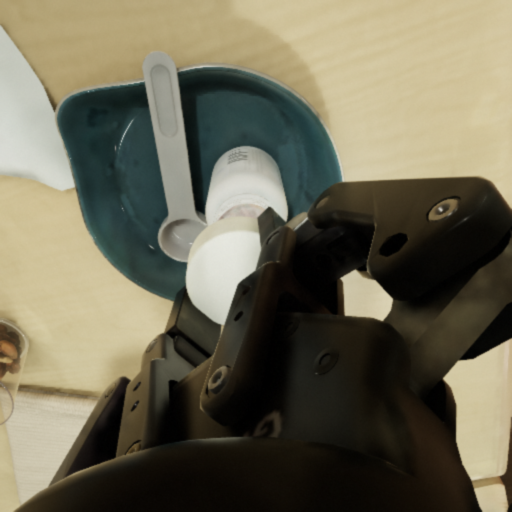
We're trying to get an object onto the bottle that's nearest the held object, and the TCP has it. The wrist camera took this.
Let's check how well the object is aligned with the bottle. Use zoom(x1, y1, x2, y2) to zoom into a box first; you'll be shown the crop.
zoom(120, 140, 380, 400)
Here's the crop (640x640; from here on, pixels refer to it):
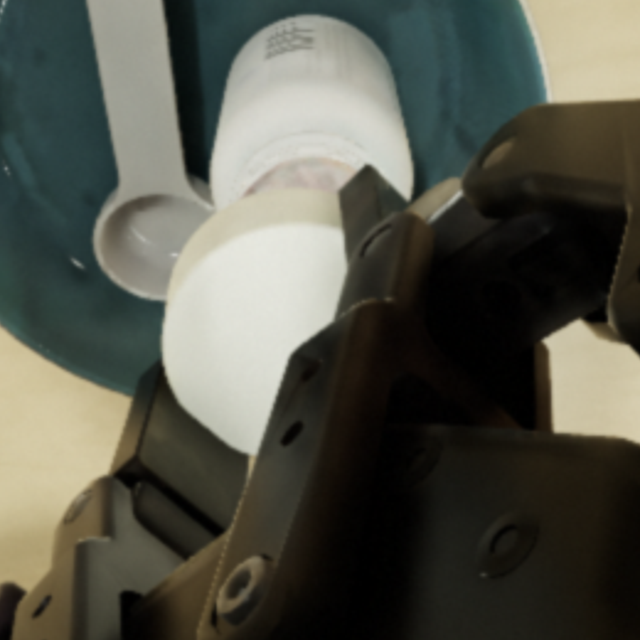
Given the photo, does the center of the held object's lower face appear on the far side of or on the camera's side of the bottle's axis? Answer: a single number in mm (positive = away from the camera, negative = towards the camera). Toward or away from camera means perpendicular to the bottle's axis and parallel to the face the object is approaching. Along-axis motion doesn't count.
-12.3
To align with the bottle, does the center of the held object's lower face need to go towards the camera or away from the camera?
Away
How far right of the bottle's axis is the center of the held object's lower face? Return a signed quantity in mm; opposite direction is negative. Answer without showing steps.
-3.8
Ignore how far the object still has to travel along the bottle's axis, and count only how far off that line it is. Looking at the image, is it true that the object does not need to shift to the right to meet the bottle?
No
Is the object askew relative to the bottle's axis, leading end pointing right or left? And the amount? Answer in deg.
3 deg left
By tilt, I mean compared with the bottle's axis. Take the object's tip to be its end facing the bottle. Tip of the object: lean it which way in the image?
Right
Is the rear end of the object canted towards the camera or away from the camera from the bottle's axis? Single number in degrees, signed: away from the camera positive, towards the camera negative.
-7
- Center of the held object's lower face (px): (293, 305)
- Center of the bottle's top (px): (312, 234)
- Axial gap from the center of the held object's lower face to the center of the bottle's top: 49.6 mm
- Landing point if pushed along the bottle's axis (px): (295, 184)
